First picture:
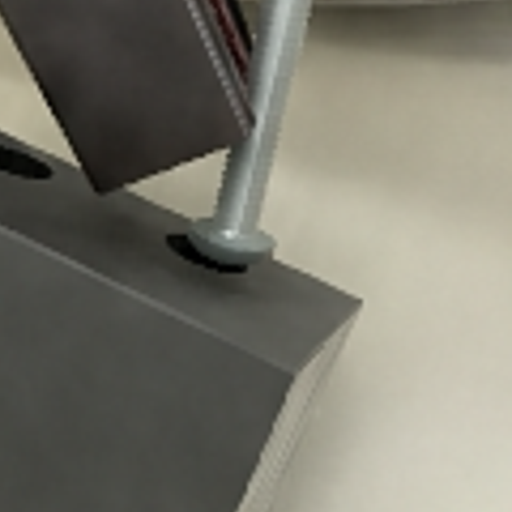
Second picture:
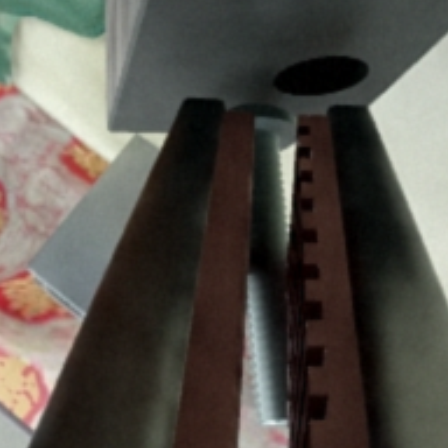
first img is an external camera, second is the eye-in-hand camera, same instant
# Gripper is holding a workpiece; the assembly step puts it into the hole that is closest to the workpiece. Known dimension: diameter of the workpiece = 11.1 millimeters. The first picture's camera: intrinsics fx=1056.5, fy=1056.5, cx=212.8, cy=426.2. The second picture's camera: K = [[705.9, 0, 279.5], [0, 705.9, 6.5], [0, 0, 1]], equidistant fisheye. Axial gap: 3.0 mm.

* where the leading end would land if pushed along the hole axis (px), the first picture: (219, 280)
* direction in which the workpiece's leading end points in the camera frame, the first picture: [-0.21, 0.86, 0.46]
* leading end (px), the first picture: (227, 258)
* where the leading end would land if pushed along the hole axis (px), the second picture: (249, 91)
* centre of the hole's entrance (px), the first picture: (206, 252)
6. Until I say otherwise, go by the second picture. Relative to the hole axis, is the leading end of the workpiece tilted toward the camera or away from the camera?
away
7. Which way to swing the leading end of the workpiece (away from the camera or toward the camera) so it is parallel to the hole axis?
toward
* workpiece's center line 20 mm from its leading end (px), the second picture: (267, 269)
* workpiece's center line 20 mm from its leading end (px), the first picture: (263, 100)
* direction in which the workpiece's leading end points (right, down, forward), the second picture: [-0.11, -0.80, 0.59]
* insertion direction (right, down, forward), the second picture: [-0.11, -0.87, 0.48]
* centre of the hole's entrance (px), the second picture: (321, 77)
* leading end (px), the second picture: (251, 114)
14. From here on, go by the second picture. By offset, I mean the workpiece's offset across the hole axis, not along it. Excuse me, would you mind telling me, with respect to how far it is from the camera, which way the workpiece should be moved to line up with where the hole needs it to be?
Nearer the camera
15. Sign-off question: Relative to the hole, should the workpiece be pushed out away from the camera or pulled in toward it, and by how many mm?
In toward the camera, 2 mm
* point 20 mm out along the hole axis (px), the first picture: (258, 110)
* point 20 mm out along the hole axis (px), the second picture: (345, 236)
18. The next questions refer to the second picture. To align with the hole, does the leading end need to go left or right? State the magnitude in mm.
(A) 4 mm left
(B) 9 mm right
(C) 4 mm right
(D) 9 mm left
B
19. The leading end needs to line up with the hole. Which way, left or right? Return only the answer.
right
